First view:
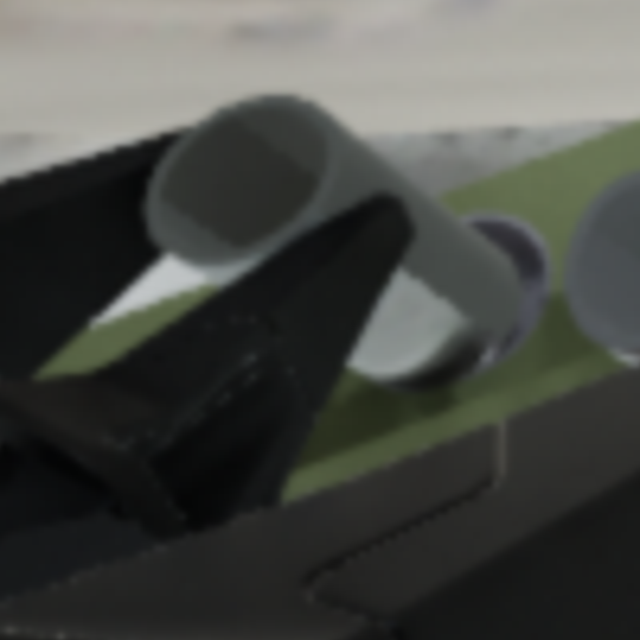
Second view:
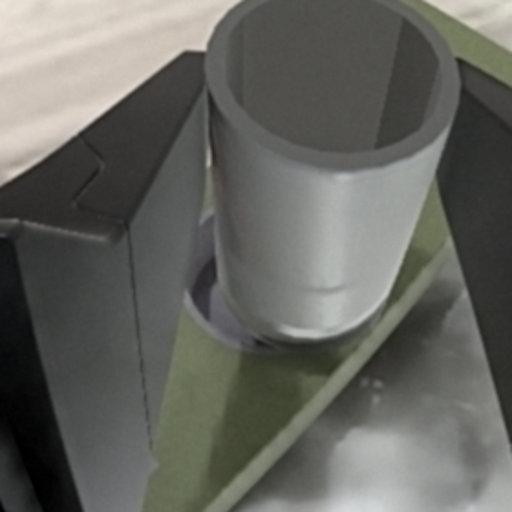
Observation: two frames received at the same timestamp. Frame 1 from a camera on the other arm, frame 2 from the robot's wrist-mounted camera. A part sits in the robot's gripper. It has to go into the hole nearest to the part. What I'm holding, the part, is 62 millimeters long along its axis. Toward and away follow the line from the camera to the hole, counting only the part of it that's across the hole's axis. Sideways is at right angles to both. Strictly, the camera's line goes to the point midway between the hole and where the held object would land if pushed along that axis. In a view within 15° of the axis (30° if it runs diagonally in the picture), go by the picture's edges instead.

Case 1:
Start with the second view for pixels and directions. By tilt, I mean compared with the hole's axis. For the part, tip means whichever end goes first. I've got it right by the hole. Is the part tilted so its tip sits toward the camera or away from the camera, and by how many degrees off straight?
Tip toward the camera, 2.4°

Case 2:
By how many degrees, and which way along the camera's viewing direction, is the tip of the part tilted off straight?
2.4° toward the camera

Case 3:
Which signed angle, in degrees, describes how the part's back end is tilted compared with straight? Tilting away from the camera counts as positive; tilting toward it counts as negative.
+2.4°

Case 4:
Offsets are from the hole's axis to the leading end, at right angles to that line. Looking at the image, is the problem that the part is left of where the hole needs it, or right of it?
It's right of it.

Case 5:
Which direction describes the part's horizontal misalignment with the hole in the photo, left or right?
Right

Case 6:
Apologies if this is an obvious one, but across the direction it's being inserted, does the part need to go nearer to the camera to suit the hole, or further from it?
further
